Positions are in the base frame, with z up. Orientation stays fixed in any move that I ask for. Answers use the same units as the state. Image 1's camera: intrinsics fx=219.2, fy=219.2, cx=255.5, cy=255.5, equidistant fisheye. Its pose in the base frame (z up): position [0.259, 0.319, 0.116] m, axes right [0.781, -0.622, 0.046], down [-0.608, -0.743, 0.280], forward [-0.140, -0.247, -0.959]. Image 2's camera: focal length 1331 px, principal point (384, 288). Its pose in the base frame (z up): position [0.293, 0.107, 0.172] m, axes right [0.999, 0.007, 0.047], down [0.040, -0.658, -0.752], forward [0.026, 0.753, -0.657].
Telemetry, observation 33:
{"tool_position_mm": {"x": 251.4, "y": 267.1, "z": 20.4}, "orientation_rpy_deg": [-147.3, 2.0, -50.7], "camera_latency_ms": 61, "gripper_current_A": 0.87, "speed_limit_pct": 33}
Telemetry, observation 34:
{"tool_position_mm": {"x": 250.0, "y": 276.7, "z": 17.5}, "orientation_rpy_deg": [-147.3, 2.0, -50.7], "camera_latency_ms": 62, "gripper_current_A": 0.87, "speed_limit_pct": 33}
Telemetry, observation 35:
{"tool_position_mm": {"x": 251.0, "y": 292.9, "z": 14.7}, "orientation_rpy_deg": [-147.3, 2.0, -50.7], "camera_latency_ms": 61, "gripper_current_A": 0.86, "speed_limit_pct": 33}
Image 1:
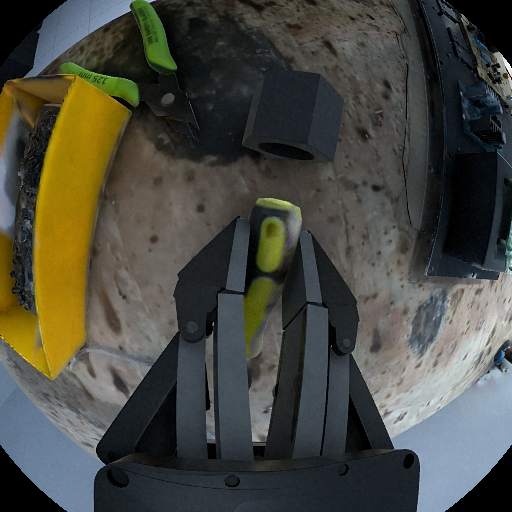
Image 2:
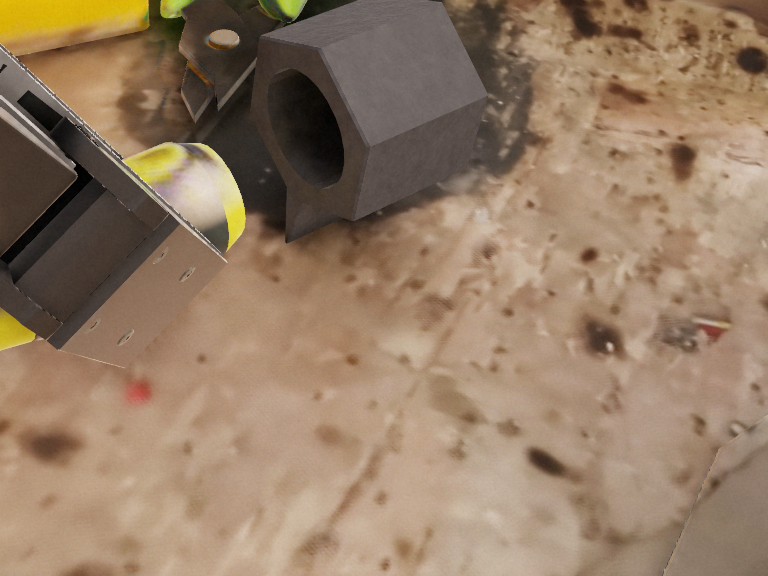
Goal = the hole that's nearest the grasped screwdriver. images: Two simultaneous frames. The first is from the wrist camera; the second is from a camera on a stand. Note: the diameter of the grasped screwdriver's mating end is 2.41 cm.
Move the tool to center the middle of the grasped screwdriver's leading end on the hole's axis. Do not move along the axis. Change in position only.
{"x": -1.5, "y": 1.7, "z": 3.6}
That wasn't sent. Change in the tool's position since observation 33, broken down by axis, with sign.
{"x": -0.4, "y": 25.8, "z": -5.7}
